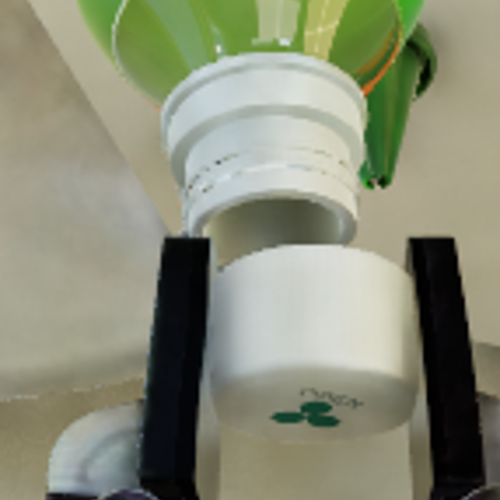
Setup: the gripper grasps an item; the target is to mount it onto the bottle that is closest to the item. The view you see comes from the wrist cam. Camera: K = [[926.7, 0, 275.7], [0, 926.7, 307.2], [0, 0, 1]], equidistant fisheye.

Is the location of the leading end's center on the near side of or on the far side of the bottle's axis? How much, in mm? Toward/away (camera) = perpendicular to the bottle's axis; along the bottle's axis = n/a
0.3 mm to the far side

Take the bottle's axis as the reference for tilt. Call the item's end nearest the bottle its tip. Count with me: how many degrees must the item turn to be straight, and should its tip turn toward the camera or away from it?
3 degrees, toward the camera.

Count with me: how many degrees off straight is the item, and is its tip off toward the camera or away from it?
3 degrees, away from the camera.

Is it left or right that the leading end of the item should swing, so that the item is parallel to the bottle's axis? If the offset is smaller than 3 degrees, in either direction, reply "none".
Left
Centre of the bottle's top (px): (273, 235)
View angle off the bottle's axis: 60 degrees
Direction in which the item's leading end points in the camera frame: [0.02, -0.88, 0.47]
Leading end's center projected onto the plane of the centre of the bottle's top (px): (307, 234)
